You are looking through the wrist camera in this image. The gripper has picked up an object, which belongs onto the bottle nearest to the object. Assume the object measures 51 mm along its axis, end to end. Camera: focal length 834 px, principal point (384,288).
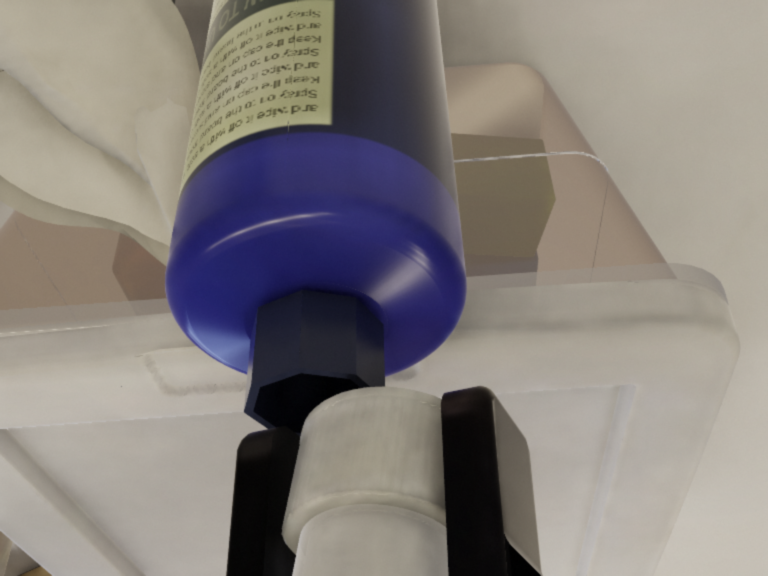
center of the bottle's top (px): (314,406)
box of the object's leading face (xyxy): [301, 385, 486, 499]
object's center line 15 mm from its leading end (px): (382,535)
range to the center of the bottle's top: 13.1 cm
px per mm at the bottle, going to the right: 6.5
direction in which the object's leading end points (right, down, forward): [0.10, -0.67, 0.73]
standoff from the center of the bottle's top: 7 mm
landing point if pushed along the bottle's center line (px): (391,405)
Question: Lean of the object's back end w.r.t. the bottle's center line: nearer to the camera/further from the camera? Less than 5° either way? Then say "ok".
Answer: nearer
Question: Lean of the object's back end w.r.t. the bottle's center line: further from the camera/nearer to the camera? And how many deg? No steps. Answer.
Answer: nearer, 9°
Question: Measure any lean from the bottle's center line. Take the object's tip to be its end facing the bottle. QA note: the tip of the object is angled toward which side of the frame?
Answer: Right
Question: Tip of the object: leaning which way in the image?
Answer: Right
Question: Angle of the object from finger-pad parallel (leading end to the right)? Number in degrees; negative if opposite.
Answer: 0
